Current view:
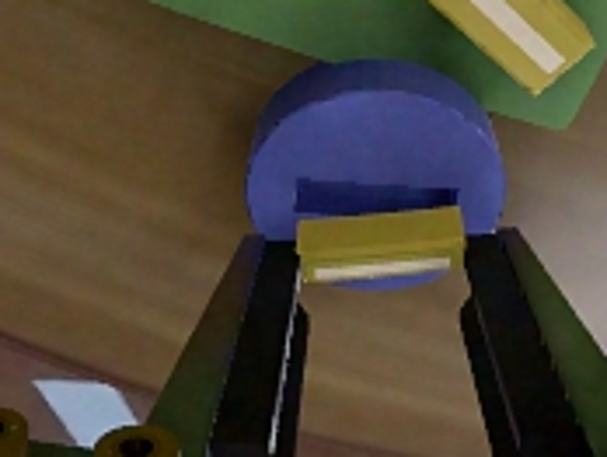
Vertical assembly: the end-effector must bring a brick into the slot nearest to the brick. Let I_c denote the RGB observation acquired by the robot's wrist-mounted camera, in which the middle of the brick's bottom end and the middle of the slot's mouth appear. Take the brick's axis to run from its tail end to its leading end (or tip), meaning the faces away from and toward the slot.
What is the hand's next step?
Twist the brick 12° clockwise, as seen from its tail end. Shift the brick 1 mm left and 2 mm to the near side. Then guide it straight in.
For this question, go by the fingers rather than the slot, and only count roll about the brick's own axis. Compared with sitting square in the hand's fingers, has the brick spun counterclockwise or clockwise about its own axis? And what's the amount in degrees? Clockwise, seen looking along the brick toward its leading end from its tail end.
5° counterclockwise
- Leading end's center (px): (380,228)
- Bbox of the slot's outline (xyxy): [293, 178, 459, 222]
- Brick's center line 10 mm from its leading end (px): (382,262)
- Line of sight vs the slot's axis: 40°
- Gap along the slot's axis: 6 mm
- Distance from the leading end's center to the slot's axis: 2 mm
